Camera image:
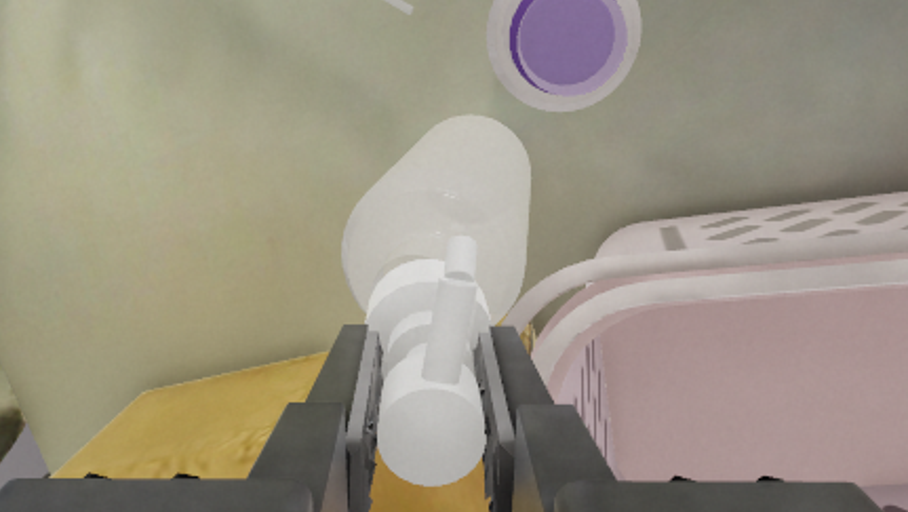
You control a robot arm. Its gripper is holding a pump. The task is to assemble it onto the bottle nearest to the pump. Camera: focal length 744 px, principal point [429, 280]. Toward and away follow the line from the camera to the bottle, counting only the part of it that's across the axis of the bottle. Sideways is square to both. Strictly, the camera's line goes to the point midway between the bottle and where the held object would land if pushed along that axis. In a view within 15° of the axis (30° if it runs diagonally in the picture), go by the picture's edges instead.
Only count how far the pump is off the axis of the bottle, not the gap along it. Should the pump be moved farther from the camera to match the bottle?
No
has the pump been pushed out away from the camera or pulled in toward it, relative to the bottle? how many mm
pushed out away from the camera, 0.9 mm
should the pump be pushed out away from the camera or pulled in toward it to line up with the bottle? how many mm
pulled in toward the camera, 0.9 mm
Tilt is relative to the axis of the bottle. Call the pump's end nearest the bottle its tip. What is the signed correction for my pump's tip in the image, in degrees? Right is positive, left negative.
7°
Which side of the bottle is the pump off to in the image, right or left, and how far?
Right, 4.0 mm
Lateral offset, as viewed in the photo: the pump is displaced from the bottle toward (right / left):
Right
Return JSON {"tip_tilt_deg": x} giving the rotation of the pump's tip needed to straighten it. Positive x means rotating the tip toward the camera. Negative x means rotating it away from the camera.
{"tip_tilt_deg": 7}
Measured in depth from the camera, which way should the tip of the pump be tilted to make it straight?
Toward the camera
